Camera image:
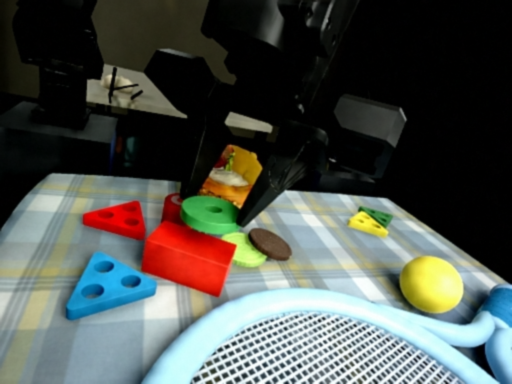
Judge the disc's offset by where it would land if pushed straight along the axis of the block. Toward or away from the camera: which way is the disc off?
Away from the camera
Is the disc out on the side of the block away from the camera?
Yes
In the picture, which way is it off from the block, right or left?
right
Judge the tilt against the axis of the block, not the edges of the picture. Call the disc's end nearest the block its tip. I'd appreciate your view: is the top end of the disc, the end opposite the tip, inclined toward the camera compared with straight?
No
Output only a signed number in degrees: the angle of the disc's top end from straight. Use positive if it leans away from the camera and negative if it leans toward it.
4
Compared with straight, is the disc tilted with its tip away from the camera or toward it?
It's tilted with its tip toward the camera.
